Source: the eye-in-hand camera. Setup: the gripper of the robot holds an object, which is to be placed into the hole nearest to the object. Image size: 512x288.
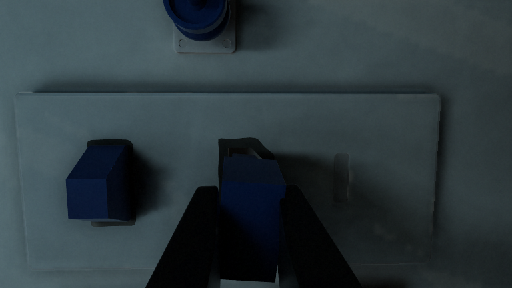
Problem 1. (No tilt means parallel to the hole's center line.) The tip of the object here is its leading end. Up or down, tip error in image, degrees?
Up 8°

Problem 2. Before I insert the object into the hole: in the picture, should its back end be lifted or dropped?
Lifted

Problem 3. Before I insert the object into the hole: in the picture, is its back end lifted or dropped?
Dropped
